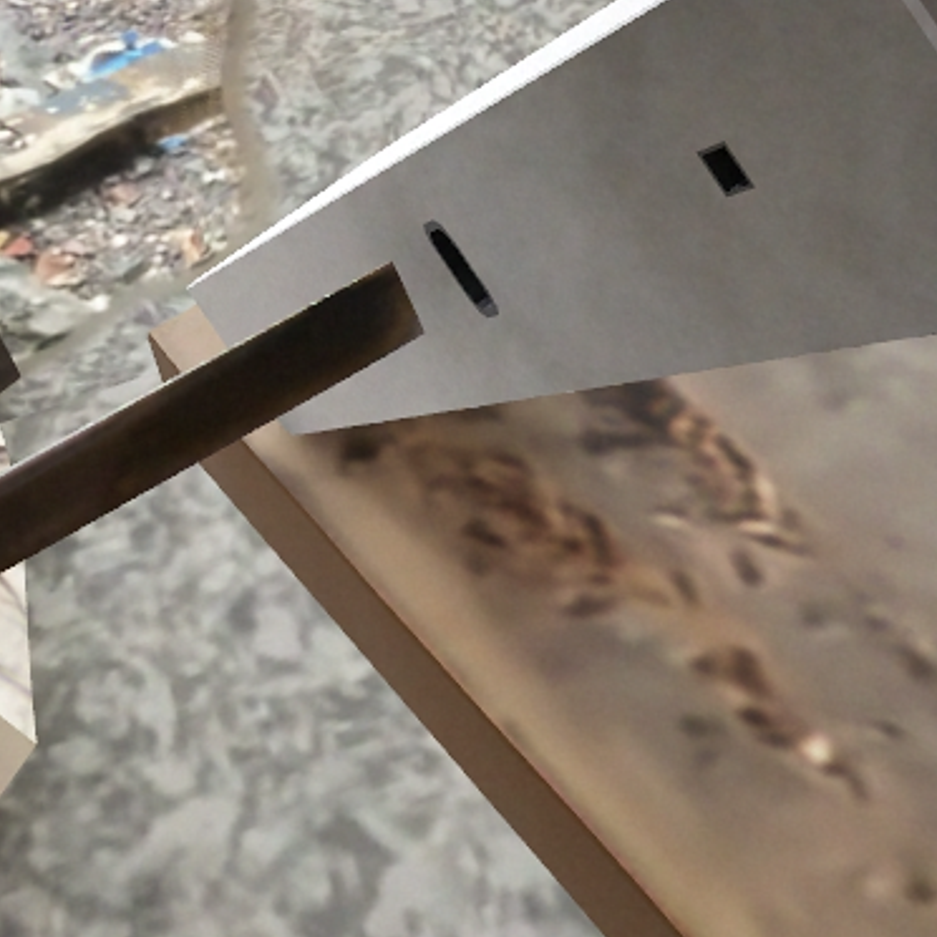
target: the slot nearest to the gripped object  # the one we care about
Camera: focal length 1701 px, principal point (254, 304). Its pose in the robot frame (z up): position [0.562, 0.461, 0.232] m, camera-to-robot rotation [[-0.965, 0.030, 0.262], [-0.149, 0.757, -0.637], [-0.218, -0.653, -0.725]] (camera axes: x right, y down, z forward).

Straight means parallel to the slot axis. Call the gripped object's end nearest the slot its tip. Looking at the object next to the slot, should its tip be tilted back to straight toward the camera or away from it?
Its tip should be tilted back toward the camera.

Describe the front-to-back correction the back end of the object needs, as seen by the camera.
Leaning away from the camera

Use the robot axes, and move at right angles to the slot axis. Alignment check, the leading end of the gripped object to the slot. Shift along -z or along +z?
-z

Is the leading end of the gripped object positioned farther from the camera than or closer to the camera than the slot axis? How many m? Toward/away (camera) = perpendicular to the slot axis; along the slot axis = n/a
Closer, 0.0012 m

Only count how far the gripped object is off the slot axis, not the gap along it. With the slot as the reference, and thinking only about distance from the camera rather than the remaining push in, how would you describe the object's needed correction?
Further from the camera

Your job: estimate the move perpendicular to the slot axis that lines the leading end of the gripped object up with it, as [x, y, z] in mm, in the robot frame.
[0.0, 0.0, -1.6]

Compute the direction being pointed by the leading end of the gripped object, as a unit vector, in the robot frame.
[-0.72, -0.68, -0.15]

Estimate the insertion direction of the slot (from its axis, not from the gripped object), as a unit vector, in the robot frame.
[-0.70, -0.71, 0.00]

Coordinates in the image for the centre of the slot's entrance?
(460, 269)

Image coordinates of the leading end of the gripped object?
(407, 297)

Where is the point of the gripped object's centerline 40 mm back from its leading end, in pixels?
(95, 469)

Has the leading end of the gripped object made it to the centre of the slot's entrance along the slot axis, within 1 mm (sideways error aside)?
No

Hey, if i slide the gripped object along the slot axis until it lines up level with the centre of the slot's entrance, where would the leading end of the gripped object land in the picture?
(458, 260)
